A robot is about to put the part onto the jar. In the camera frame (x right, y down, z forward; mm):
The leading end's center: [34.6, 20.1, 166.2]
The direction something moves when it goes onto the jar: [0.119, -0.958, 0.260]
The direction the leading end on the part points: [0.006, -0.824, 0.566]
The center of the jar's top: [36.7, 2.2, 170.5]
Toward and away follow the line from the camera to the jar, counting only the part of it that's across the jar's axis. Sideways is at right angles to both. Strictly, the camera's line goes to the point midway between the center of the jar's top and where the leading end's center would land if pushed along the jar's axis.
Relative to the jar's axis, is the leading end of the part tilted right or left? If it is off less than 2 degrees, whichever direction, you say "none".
Left

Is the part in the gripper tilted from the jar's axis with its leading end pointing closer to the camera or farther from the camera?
Farther

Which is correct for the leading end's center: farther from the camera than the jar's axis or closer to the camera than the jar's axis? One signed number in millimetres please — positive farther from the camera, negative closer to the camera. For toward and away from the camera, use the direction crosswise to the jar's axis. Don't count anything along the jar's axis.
0.5
